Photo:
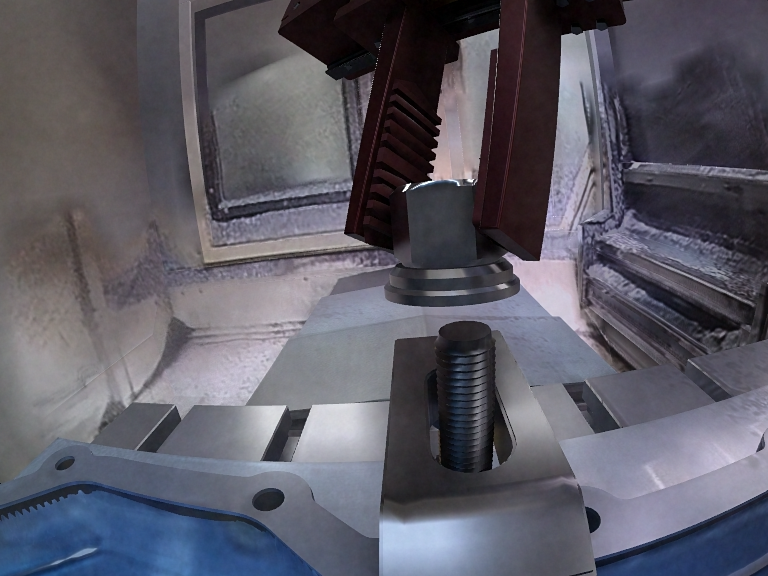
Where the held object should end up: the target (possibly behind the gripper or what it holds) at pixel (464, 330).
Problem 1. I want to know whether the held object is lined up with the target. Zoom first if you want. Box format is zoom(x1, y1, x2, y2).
zoom(350, 150, 610, 410)
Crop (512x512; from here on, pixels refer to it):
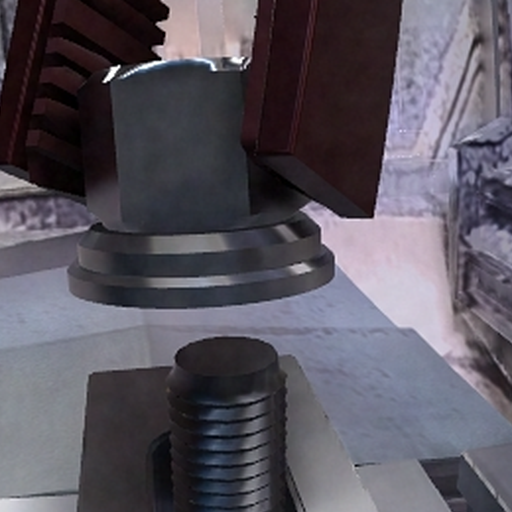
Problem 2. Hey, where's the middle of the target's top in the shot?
(225, 355)
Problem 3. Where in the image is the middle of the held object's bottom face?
(201, 277)
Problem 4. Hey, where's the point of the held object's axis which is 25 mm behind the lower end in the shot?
(186, 67)
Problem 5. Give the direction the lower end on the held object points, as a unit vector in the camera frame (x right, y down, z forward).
[0.09, 0.98, 0.17]
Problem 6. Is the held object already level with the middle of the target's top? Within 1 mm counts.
No
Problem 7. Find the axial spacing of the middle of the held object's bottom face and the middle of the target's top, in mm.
9.2 mm
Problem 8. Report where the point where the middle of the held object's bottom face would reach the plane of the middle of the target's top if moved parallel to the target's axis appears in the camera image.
(205, 348)
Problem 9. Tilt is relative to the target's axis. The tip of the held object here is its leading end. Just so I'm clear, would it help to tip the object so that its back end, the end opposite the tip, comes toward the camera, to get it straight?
Yes
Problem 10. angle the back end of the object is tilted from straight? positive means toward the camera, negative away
-6.1°
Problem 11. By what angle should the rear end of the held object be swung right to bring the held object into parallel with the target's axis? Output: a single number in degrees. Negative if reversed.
-0.2
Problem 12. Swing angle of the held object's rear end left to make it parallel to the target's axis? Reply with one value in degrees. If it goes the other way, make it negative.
0.2
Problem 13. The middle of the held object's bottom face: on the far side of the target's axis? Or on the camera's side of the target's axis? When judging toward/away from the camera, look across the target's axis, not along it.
Far side
